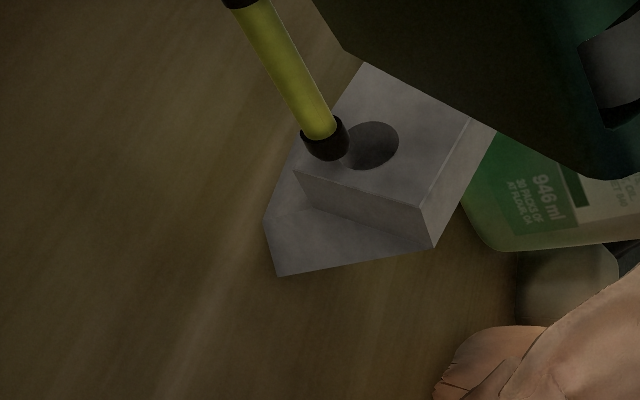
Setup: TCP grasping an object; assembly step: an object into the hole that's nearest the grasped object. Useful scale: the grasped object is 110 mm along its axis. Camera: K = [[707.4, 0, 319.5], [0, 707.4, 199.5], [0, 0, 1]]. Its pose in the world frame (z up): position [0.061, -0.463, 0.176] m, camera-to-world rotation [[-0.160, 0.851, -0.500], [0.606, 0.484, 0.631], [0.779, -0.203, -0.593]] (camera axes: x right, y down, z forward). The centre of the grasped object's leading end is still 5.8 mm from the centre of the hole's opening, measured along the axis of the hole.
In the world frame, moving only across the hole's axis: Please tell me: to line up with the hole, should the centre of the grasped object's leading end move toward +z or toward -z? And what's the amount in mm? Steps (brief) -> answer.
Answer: Move to the right ≈ 9.6 mm, along [-0.45, 0.32, 0.83]
Move further from the camera ≈ 1.5 mm, along [-0.89, -0.11, -0.44]
z: 9.6 × 0.83 + 1.5 × -0.44 = 7.3 mm
Answer: 7.3 mm +z
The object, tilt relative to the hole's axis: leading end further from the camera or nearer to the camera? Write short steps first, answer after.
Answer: If it were straight, the object would be seen about 43° from end-on
It's seen about 50° from end-on
Its back end leans 50 - 43 = 7° further from the camera, so its leading end points nearer to the camera
Answer: nearer
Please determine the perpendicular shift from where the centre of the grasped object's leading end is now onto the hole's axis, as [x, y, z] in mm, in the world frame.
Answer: [-5.7, 2.9, 7.4]
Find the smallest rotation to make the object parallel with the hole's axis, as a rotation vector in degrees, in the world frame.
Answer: [-2, 2, 6]
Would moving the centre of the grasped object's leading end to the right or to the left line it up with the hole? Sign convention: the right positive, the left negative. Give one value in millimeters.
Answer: 9.6
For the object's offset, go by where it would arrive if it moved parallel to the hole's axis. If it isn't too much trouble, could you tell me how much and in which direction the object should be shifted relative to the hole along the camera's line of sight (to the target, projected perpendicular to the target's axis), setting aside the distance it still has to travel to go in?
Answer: 1.5 mm away from the camera
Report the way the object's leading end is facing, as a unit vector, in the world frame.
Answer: [0.16, 0.94, -0.29]
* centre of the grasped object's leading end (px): (332, 149)
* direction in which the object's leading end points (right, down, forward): [0.32, 0.66, 0.69]
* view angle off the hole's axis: 42°
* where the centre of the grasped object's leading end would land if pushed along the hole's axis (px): (338, 162)
